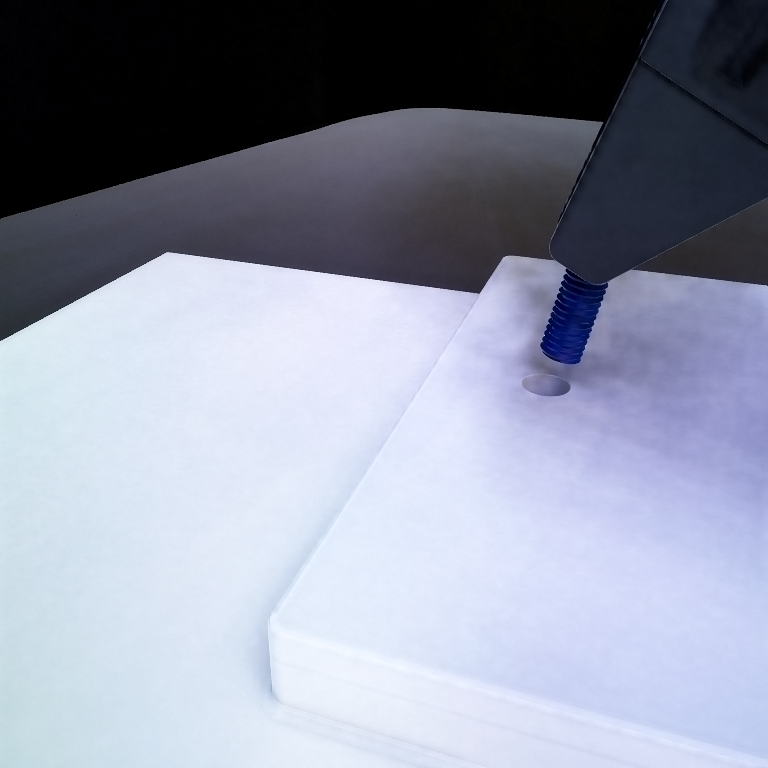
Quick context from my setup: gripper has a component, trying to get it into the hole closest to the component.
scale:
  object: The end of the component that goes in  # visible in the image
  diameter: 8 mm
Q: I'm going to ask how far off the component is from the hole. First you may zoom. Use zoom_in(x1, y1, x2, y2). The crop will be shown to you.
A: zoom_in(480, 240, 650, 410)
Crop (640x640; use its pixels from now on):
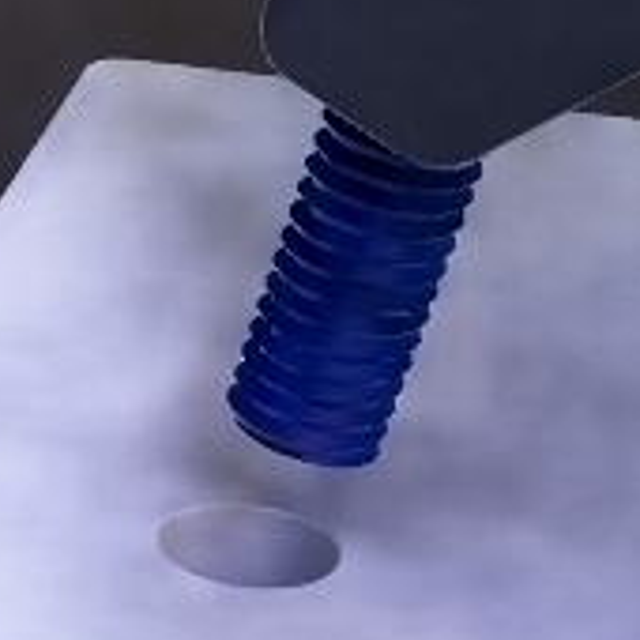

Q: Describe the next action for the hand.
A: Tilt the component's top 11 deg left, pivoting on its leading end. Shift the component 2 mm left and 2 mm closer to the camera. Then guide it straight in.
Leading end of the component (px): [300, 428]
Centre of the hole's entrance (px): [248, 543]
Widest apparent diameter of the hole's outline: 181 px
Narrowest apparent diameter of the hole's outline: 81 px
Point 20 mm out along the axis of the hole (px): [294, 172]
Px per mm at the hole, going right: 20.1
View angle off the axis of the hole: 63 deg
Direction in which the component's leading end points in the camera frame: [-0.19, 0.84, 0.50]
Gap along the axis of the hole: 6 mm
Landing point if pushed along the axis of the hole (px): [287, 528]
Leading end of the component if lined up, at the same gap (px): [261, 442]
